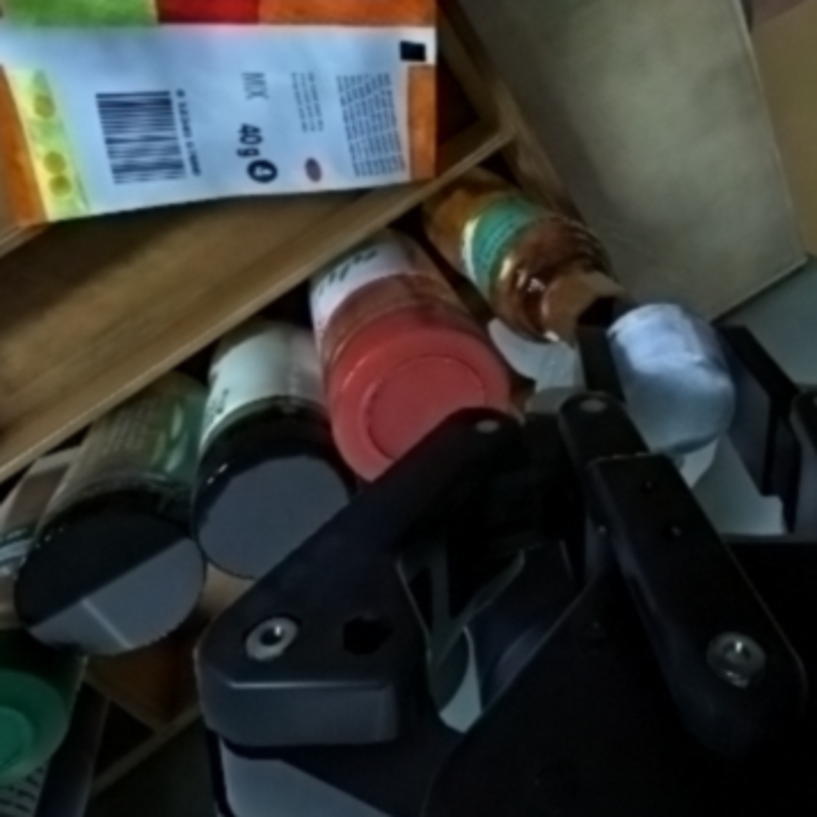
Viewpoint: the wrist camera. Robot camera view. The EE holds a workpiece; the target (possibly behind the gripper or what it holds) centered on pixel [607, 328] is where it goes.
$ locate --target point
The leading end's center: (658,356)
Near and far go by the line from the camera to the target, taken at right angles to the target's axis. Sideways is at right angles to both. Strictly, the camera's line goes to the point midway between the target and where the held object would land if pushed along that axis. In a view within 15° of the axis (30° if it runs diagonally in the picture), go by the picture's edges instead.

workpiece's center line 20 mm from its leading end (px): (674,408)
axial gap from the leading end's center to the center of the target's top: 30 mm
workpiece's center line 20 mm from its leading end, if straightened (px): (705,394)
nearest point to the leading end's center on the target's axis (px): (663,374)
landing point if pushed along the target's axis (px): (602,312)
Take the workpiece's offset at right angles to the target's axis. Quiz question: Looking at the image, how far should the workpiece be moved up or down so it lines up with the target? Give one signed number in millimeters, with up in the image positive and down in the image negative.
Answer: -3 mm
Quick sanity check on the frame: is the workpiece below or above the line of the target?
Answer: Above
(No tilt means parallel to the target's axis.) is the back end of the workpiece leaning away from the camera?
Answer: no
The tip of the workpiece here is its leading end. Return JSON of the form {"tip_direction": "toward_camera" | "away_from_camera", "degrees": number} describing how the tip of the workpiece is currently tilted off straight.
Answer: {"tip_direction": "away_from_camera", "degrees": 9.4}
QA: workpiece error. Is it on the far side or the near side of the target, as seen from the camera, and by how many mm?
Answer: Near side, 5 mm
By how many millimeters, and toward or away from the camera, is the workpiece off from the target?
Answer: 5 mm toward the camera.
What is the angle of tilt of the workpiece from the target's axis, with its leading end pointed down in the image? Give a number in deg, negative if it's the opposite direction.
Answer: -19.4
